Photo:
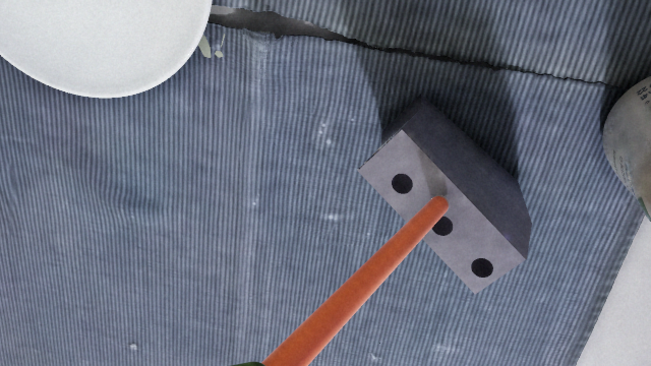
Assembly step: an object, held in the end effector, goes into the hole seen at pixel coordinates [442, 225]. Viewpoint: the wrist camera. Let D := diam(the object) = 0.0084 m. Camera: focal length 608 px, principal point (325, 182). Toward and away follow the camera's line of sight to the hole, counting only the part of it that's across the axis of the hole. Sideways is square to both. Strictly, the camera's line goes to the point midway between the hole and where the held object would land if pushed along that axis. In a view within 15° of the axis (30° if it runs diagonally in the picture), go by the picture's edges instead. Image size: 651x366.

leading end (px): (440, 204)
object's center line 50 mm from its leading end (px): (403, 241)
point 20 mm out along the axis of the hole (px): (433, 244)
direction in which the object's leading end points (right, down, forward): [0.43, -0.25, 0.87]
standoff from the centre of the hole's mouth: 3 mm
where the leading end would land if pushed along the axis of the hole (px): (441, 201)
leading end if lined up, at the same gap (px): (440, 228)

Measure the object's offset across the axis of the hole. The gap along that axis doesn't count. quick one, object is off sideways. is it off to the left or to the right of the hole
to the left

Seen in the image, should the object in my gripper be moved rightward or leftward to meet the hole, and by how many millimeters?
Rightward, 5 mm

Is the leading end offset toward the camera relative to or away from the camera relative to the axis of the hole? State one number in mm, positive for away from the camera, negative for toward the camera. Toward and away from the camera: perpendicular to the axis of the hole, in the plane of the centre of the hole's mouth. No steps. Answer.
-11

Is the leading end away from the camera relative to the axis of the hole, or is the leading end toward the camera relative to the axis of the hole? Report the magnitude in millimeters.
toward, 11 mm

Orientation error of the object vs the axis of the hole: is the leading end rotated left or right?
right

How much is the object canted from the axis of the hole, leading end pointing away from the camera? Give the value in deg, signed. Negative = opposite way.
+2
